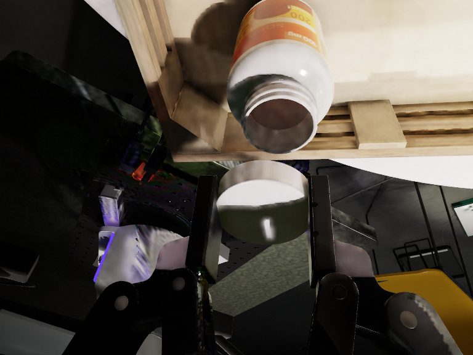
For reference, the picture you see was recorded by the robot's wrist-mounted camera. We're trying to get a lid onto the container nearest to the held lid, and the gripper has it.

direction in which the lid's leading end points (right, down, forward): [0.11, -0.68, 0.73]
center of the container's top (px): (279, 127)
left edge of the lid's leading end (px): (218, 193)
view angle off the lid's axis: 46°
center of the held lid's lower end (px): (264, 195)

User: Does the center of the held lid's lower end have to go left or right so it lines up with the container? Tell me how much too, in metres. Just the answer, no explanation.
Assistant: 0.006 m right

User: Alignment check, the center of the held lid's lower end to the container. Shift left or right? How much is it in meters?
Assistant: 0.006 m right

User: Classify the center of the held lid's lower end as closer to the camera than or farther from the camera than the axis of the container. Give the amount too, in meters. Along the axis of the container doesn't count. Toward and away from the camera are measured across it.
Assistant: 0.009 m farther
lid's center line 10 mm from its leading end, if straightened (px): (263, 214)
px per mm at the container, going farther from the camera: 1.7
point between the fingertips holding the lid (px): (263, 186)
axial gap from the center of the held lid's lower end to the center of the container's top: 0.034 m
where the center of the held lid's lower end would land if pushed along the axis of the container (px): (266, 142)

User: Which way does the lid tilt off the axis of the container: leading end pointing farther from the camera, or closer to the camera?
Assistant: farther

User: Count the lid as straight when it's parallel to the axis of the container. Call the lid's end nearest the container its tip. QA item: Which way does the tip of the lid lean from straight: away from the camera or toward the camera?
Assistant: The tip leans 4° away from the camera.
